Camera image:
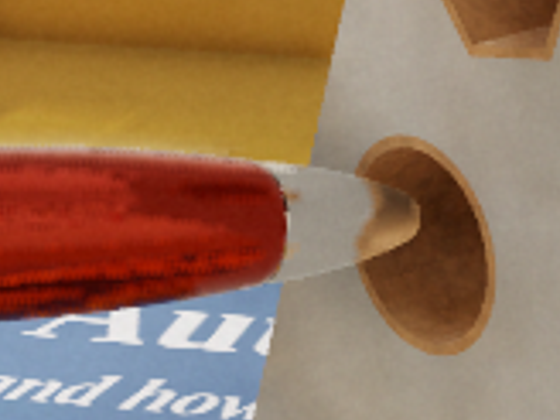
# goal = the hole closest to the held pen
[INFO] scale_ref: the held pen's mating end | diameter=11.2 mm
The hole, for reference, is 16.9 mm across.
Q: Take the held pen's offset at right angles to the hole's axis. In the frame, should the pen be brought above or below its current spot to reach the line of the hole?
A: Below
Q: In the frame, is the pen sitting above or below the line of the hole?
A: Above
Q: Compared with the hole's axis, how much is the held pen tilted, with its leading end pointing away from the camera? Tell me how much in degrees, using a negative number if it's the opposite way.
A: -1
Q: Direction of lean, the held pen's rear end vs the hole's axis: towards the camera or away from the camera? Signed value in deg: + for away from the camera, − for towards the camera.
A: 1
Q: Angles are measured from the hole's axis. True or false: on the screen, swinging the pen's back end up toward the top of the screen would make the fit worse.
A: True
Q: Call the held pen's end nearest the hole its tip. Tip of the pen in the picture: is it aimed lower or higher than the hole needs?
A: lower
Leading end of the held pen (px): (409, 216)
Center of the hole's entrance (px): (419, 246)
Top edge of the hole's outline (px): (389, 149)
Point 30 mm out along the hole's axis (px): (122, 341)
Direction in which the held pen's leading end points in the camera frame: [0.83, -0.07, 0.55]
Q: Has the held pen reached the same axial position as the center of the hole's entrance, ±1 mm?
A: Yes
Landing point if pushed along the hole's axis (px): (414, 214)
